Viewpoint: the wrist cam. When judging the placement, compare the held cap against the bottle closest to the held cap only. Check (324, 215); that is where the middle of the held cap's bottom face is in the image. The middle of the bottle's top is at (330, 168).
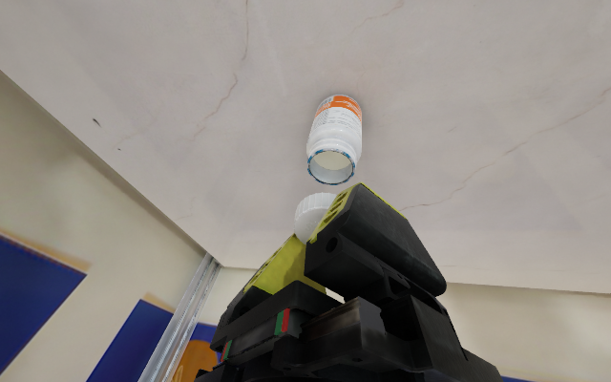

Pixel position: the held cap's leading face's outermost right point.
(353, 218)
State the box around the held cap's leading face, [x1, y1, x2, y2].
[296, 192, 354, 235]
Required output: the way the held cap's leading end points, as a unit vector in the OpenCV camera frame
[0.10, -0.59, 0.80]
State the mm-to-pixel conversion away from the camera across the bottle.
1.0
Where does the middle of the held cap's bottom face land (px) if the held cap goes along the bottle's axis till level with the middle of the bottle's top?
(328, 188)
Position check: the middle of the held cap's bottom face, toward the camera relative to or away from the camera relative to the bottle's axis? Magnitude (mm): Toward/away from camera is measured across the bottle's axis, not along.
away, 21.3 mm
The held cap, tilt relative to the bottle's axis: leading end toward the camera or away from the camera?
away
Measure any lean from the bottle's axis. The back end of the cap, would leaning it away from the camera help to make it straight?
Yes
